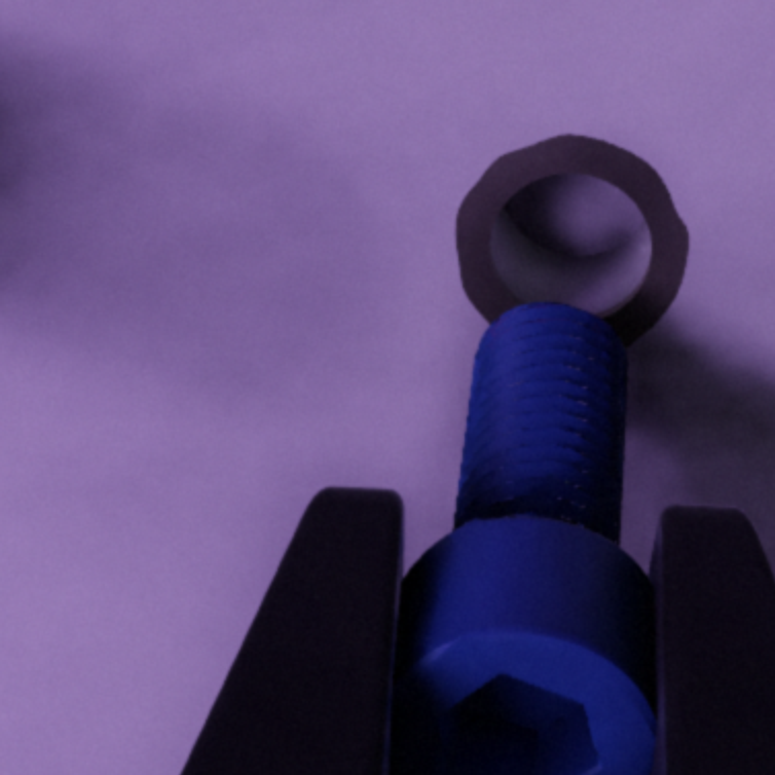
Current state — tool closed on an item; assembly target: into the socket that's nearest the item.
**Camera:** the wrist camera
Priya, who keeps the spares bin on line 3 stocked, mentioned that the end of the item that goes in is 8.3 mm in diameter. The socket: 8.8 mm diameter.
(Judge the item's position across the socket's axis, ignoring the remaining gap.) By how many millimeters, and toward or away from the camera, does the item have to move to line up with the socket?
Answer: 4.5 mm toward the camera.
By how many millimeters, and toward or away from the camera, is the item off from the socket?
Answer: 4.5 mm away from the camera.
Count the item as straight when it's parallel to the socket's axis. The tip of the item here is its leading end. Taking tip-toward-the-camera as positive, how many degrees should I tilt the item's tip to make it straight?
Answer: -11 degrees
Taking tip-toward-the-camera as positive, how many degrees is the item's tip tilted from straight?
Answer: 11 degrees
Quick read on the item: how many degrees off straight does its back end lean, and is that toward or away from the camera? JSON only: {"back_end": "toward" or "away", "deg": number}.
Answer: {"back_end": "away", "deg": 11}
